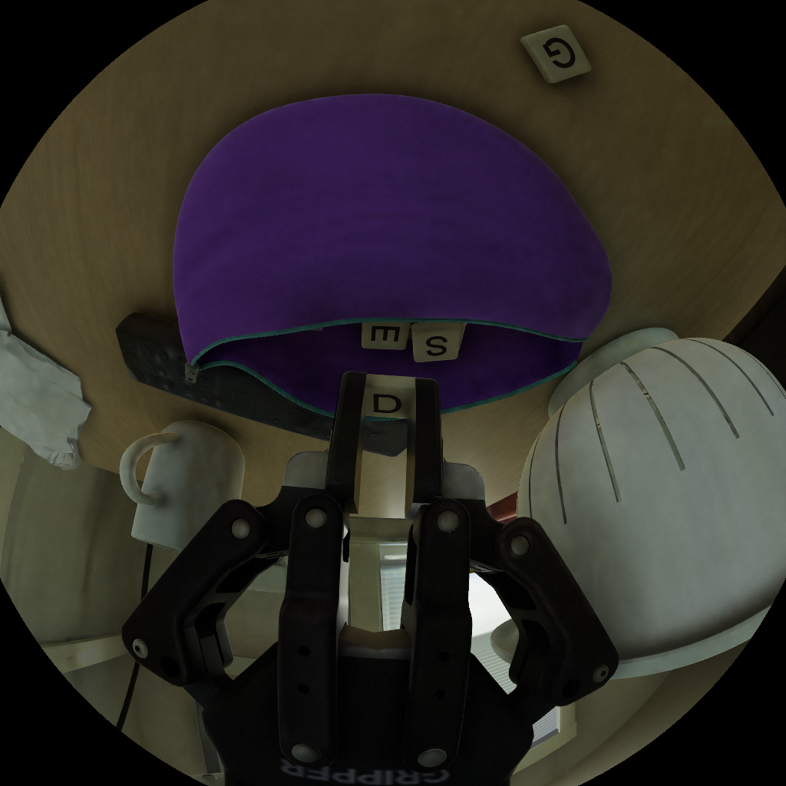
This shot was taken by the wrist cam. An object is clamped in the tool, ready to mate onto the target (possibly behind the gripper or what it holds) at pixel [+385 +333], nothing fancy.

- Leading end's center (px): (388, 391)
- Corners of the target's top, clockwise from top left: (362, 314), (412, 316), (405, 351), (361, 349)
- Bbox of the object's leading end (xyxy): [359, 372, 420, 408]
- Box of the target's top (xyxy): [361, 314, 412, 351]
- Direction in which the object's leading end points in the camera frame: [0.04, -0.82, 0.57]
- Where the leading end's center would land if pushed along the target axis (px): (385, 330)

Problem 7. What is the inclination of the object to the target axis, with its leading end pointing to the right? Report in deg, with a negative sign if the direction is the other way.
5

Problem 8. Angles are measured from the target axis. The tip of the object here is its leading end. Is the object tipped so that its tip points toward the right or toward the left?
Its tip points toward the right.

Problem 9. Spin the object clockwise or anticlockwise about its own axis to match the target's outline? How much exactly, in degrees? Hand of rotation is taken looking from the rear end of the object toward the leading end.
2° clockwise

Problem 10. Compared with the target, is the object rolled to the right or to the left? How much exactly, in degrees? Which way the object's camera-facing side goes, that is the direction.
2° left

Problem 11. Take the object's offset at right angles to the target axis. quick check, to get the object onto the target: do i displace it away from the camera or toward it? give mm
away from the camera, 2 mm

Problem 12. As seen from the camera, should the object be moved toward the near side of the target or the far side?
far

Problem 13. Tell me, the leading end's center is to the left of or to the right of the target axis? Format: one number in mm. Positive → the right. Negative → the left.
0

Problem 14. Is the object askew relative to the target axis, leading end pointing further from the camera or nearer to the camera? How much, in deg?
2° nearer

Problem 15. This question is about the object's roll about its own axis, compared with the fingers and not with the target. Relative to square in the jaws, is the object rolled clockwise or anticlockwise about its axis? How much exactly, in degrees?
1° anticlockwise
